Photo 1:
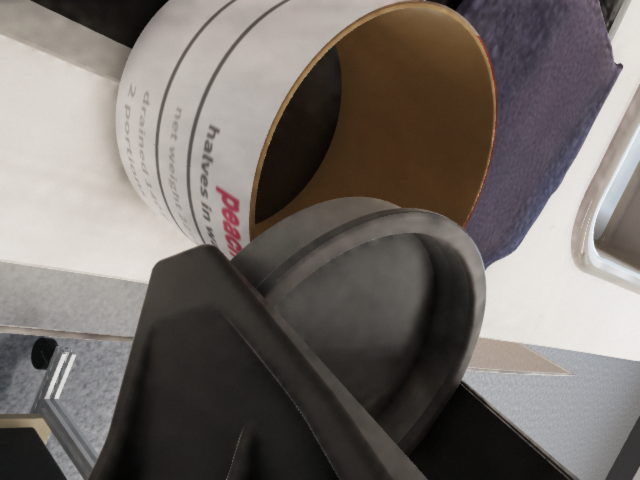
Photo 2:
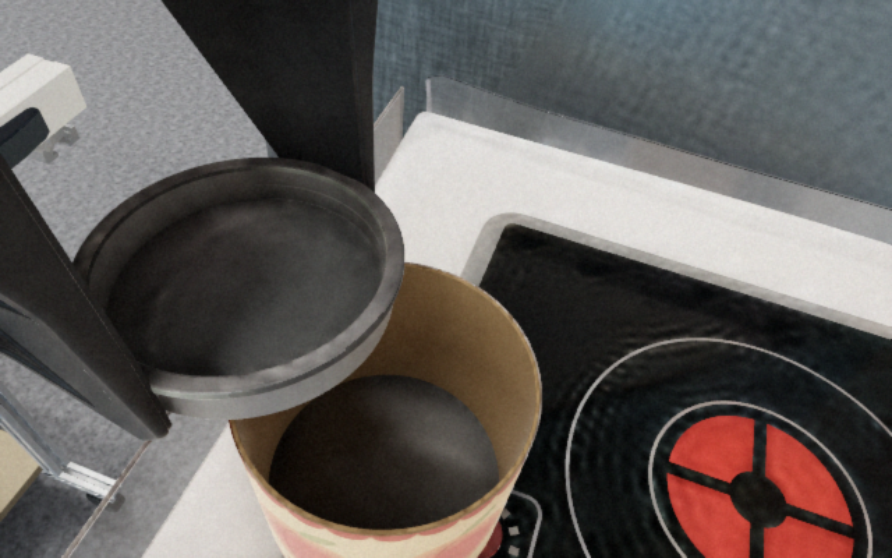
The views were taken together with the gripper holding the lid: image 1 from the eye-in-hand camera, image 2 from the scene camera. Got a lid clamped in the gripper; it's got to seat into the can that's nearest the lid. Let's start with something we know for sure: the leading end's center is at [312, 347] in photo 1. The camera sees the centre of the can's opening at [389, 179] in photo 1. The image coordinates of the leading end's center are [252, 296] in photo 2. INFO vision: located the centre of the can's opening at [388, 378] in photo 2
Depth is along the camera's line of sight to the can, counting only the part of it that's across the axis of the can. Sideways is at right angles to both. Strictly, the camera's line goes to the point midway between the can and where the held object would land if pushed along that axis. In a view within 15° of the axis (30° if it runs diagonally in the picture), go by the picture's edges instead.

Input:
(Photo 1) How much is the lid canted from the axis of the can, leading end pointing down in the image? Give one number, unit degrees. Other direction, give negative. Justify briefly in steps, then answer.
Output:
Leading end at [312, 347]
10 mm back along its center line: [346, 378]
If it were straight, that would be at [349, 375]
The difference has a component of 3.7 px down in the image
At about 5.73 px/mm, that's 3.7 / 5.73 = 0.6 mm
Its rear end leans asin(0.6 / 10) = 3° that way, so its leading end points up in the image
So: -3
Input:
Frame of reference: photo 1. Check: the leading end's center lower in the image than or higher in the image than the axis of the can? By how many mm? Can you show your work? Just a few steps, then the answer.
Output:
Leading end at [312, 347], can at [389, 179]
Gap along the axis ≈ 4.3 mm
Pushed straight in, it lands at [298, 336]
Its miss has a component of 181.5 px down in the image
Scale that way ≈ 5.31 px/mm
Offset = 181.5 / 5.31 = 34.2 mm
So: lower, 34.2 mm
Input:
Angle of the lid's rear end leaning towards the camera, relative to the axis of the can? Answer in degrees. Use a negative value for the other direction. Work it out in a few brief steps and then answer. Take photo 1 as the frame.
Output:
If it were straight, the lid would be seen about 54° from end-on
It's seen about 53° from end-on
Its rear end leans 54 - 53 = 1° closer to the camera, so its leading end points farther from the camera
So: +1
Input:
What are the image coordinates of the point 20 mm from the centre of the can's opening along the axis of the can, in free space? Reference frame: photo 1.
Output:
[474, 218]
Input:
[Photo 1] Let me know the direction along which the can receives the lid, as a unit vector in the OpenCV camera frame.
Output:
[-0.65, -0.39, 0.66]
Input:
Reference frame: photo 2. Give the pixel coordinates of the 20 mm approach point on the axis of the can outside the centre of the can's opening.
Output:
[389, 321]
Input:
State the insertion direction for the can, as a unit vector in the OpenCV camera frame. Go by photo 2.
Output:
[-0.08, 0.64, 0.77]
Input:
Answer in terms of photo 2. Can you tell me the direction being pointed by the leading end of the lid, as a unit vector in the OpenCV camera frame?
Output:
[-0.04, 0.68, 0.73]
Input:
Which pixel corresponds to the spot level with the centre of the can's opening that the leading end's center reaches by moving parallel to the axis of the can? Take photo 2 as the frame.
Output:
[255, 308]
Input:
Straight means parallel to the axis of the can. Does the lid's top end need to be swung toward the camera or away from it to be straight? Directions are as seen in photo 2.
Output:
The top end needs to be swung toward the camera.
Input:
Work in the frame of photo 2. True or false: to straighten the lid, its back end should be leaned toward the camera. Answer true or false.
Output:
true
